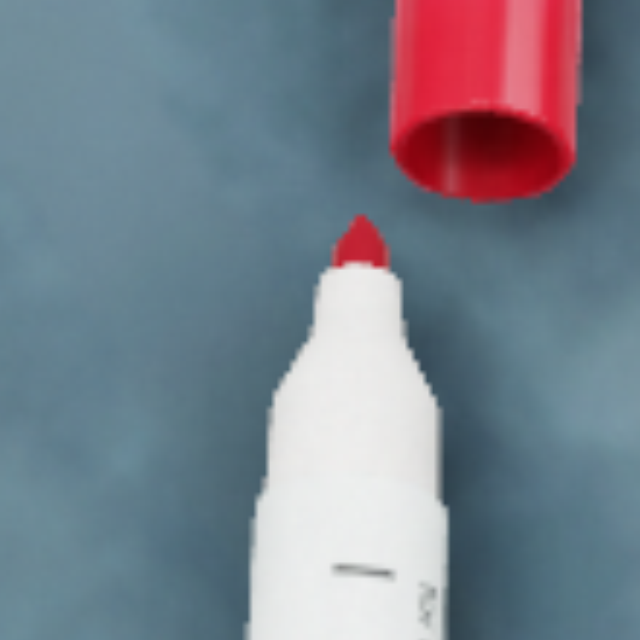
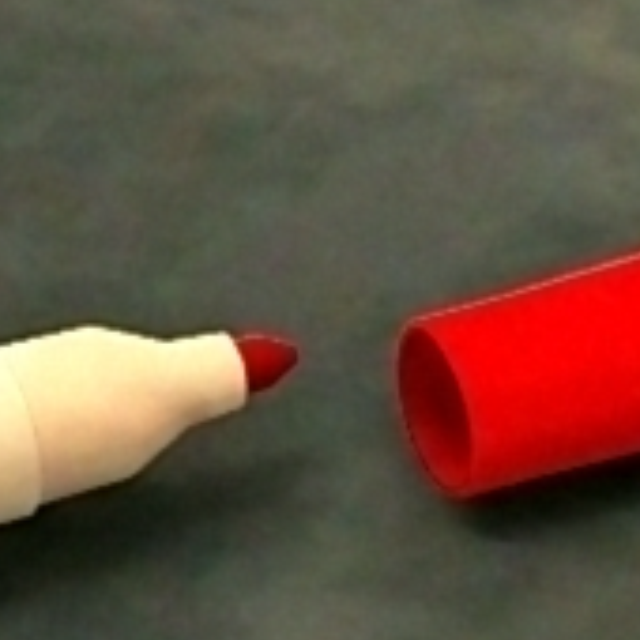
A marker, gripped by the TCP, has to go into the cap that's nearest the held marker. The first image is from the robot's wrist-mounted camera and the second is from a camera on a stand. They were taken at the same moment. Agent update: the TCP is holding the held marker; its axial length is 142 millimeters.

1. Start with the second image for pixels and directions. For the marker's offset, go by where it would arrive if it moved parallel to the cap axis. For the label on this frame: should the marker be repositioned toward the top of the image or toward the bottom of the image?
Bottom

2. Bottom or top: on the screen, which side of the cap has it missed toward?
top

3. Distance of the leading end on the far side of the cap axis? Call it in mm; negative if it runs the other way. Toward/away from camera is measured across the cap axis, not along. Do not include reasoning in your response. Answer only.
6.2

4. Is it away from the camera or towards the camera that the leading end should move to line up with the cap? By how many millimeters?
Towards, 6.2 mm
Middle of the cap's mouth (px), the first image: (482, 156)
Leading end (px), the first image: (362, 222)
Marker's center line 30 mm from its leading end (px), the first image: (349, 558)
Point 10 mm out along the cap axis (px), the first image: (478, 258)
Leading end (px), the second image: (294, 353)
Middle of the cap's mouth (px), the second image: (434, 409)
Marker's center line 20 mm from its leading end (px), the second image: (76, 411)
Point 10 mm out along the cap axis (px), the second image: (326, 439)
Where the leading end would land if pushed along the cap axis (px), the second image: (385, 330)
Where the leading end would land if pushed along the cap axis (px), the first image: (368, 135)
